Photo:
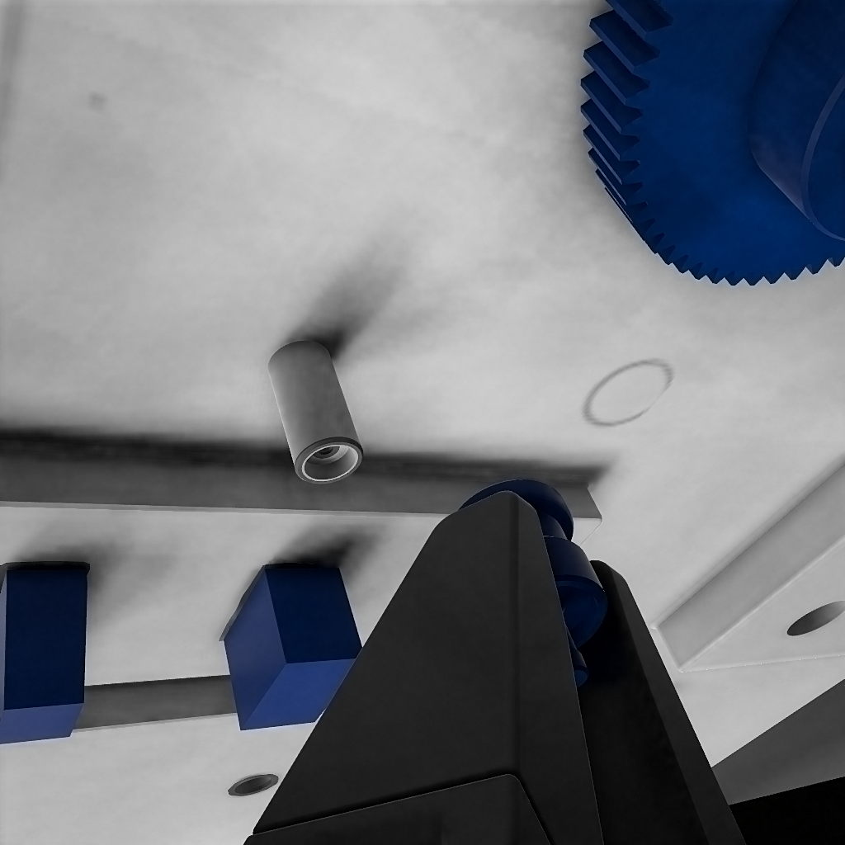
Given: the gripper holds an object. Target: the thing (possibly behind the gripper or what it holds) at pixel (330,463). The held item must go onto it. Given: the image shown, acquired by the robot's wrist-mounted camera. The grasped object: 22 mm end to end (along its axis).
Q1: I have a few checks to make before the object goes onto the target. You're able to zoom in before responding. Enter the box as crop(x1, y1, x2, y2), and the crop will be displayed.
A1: crop(230, 280, 690, 740)
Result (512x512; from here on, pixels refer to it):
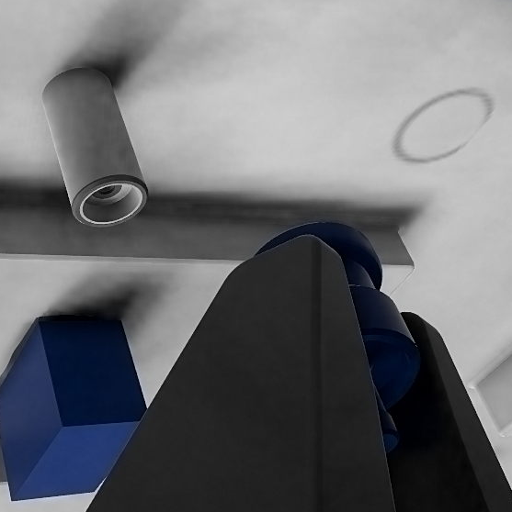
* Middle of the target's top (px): x=111, y=204
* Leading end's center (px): x=307, y=272
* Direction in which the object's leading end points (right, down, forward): [-0.21, -0.59, 0.78]
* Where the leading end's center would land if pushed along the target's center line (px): x=267, y=182

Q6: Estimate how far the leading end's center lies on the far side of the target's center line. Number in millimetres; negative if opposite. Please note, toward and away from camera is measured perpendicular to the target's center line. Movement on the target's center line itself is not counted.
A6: 6.6

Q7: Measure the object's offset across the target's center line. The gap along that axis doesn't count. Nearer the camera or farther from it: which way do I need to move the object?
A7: Nearer the camera.

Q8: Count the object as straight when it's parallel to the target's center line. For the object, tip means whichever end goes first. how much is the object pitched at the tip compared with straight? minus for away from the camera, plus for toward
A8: -15°

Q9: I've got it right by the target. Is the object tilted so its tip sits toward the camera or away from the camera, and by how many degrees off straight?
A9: Tip away from the camera, 15°

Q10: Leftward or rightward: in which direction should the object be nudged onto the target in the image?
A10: Leftward
